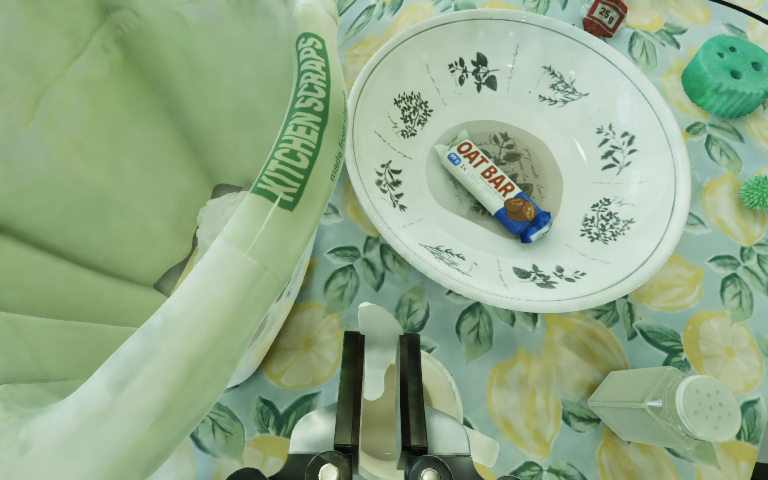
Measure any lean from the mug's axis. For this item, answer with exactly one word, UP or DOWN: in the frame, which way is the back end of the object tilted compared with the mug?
UP
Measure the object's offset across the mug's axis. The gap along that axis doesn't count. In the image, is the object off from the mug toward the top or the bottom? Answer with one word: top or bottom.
top
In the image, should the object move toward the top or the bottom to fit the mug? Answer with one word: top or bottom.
bottom
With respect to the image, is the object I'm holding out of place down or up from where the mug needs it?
up
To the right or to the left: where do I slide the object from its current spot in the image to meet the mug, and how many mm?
To the right, 17.9 mm
